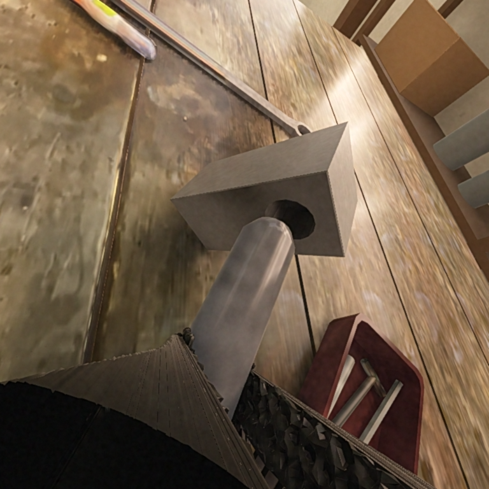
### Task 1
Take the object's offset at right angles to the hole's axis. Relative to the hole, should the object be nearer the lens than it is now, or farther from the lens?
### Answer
Farther
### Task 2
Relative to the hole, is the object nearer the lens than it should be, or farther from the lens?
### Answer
Nearer
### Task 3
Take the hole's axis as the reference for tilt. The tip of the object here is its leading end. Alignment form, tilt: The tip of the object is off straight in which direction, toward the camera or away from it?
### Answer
The tip is off straight by 10° toward the camera.
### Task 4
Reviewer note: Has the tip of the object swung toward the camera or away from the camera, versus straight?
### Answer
The tip has swung 10° toward the camera.
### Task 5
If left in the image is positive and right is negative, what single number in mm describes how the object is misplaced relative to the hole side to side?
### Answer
+4.8 mm
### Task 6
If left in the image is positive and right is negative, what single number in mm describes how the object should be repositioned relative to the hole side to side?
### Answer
-4.8 mm
